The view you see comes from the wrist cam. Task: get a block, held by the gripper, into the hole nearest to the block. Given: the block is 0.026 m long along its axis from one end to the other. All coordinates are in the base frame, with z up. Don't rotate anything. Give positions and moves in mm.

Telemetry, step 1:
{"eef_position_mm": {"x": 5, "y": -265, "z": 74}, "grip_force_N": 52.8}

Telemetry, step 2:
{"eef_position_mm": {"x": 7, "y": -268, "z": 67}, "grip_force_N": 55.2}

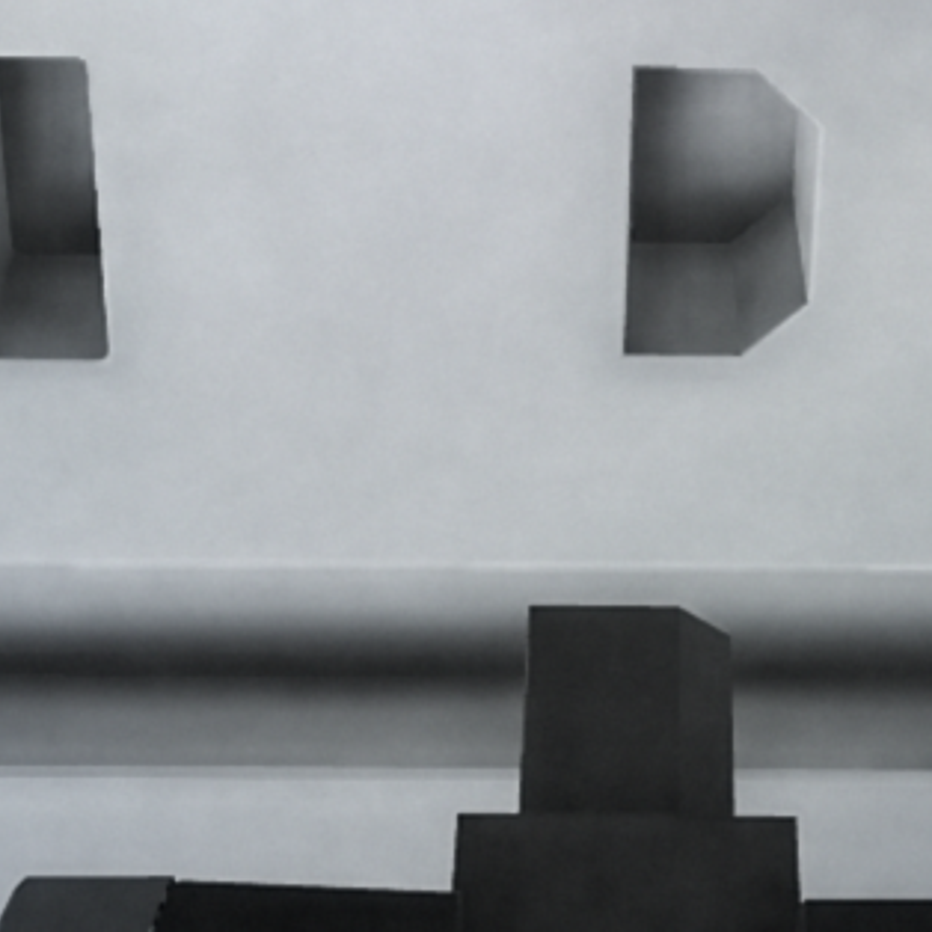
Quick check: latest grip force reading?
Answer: 55.2 N

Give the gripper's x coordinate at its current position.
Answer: 7

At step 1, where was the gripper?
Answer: {"x": 5, "y": -265, "z": 74}

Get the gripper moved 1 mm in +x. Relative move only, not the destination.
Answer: {"x": 1, "y": 0, "z": 0}

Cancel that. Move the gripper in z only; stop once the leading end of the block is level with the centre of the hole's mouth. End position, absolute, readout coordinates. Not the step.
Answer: {"x": 7, "y": -268, "z": 33}
